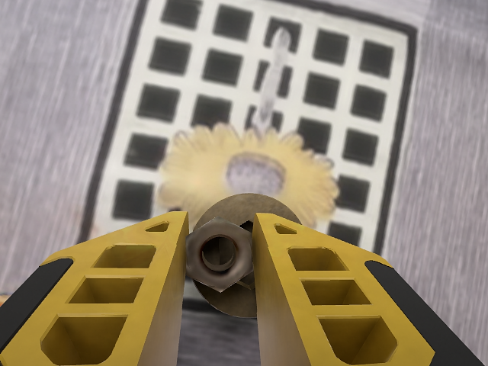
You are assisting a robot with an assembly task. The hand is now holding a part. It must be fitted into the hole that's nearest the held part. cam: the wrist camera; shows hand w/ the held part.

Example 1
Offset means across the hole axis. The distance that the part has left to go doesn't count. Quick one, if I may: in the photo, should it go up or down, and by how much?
Down, 1.8 mm
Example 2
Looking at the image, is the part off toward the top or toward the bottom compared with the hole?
It's off toward the top of the image.
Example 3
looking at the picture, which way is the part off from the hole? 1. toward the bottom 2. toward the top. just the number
2
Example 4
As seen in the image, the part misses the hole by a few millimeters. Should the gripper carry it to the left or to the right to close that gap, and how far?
To the right, 10.2 mm
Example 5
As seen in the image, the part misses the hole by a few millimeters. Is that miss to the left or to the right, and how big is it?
To the left, 10.2 mm
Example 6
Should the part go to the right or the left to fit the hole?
It should go to the right.
